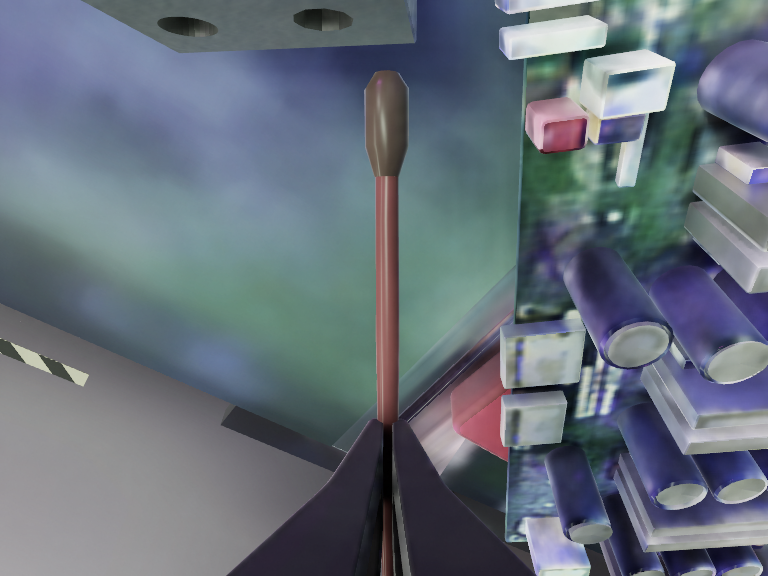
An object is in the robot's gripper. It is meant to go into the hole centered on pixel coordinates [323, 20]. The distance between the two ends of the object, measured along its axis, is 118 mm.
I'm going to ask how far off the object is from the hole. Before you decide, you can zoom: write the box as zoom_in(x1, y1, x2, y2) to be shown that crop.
zoom_in(230, 0, 540, 310)
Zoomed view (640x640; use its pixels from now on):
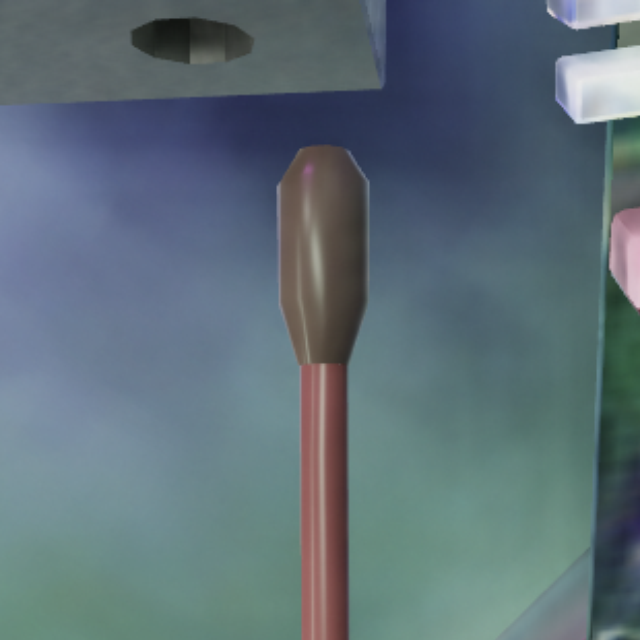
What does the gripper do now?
Move the object 12.4 mm left and 2.6 mm farther from the camera. Then slide it straight in.
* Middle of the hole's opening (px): [192, 42]
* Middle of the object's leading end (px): [323, 152]
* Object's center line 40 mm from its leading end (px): [324, 564]
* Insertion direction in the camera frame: [0.00, -0.98, -0.18]
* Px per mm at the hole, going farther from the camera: 3.9
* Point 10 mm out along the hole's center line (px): [194, 152]
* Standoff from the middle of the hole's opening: 10.4 mm
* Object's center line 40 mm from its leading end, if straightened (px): [321, 563]
